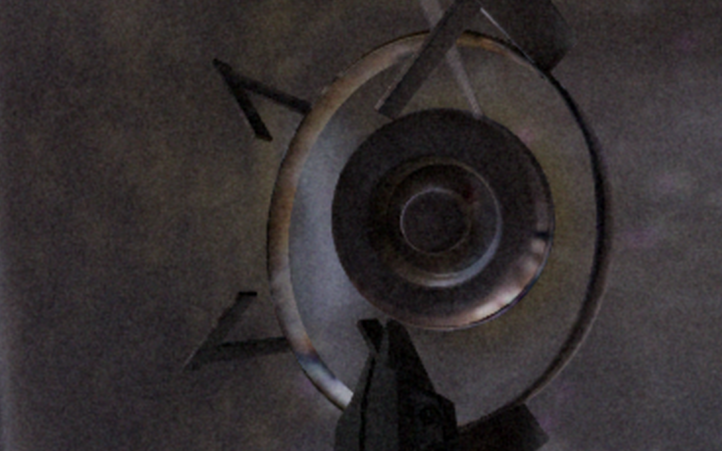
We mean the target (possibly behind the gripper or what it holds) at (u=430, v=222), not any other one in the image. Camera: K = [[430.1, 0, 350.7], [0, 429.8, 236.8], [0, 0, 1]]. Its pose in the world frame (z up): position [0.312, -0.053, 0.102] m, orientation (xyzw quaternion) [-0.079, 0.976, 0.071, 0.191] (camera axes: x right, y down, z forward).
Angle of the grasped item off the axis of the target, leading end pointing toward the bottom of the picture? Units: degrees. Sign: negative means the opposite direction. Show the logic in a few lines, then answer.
Leading end at x=402, y=231
50 mm back along its center line: x=330, y=219
If it were straight, that would be at x=367, y=243
The difference has a component of 21.1 px toward the top of the picture
At about 2.47 px/mm, that's 21.1 / 2.47 = 8.5 mm
Its rear end leans asin(8.5 / 50) = 10° that way, so its leading end points toward the bottom of the picture
=> 10
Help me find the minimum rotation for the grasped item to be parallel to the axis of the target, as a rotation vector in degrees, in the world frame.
[-7, -22, 0]
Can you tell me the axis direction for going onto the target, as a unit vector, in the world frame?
[0.00, 0.00, -1.00]
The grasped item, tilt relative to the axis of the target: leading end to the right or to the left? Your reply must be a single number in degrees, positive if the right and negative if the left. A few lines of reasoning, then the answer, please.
Leading end at x=402, y=231
50 mm back along its center line: x=330, y=219
If it were straight, that would be at x=367, y=243
The difference has a component of 40.6 px to the left
At about 2.29 px/mm, that's 40.6 / 2.29 = 17.7 mm
Its rear end leans asin(17.7 / 50) = 21° that way, so its leading end points to the right
=> 21
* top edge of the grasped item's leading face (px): x=424, y=47
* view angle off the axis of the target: 13 degrees
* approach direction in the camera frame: [0.38, -0.11, 0.92]
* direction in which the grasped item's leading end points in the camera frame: [0.68, 0.09, 0.73]
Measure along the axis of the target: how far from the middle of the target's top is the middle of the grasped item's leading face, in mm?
Hard to tell from nearly end-on: probably 40 to 69 mm. A side view would help.
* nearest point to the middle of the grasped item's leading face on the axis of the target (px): x=402, y=232
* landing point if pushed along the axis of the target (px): x=430, y=221
